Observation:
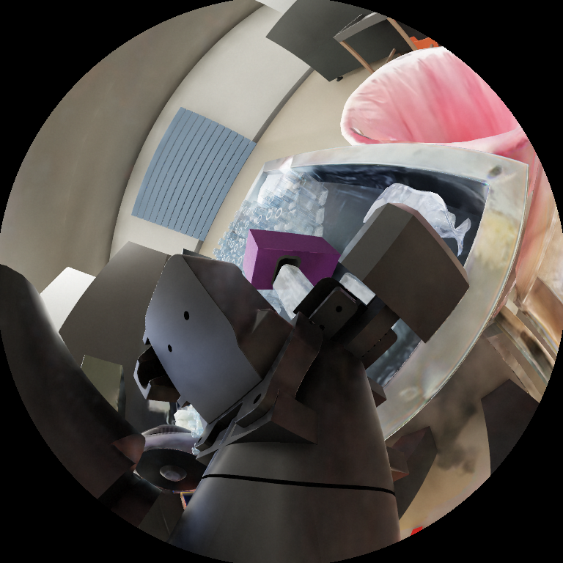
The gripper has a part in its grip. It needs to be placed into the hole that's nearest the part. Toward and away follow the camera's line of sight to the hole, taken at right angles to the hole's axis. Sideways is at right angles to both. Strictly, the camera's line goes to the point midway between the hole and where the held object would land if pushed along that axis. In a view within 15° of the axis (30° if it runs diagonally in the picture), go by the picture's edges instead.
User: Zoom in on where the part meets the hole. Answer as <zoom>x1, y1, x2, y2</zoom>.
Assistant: <zoom>240, 220, 340, 320</zoom>
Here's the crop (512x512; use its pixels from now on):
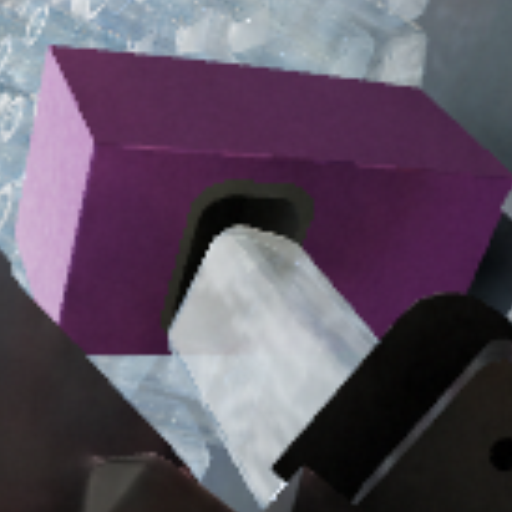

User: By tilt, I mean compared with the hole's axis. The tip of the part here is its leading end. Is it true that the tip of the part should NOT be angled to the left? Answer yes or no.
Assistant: yes

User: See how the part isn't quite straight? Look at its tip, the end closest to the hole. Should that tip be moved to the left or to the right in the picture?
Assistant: Right

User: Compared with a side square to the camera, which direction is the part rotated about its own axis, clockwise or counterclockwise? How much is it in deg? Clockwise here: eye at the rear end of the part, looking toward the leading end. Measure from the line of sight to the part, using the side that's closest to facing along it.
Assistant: counterclockwise, 35°

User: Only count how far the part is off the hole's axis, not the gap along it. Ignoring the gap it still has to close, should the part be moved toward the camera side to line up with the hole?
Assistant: Yes

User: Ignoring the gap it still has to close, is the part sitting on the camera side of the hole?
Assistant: No

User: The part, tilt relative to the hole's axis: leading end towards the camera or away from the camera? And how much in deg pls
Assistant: away, 2°

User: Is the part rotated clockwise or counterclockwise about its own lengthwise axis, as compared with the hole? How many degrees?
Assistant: clockwise, 13°

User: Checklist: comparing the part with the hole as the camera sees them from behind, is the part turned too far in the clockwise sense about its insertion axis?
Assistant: Yes
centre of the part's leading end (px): (230, 292)
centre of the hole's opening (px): (236, 265)
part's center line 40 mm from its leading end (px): (306, 402)
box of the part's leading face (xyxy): [166, 223, 294, 357]
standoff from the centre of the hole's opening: 3.1 mm
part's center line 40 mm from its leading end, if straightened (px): (296, 412)
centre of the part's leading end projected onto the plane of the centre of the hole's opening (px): (225, 284)
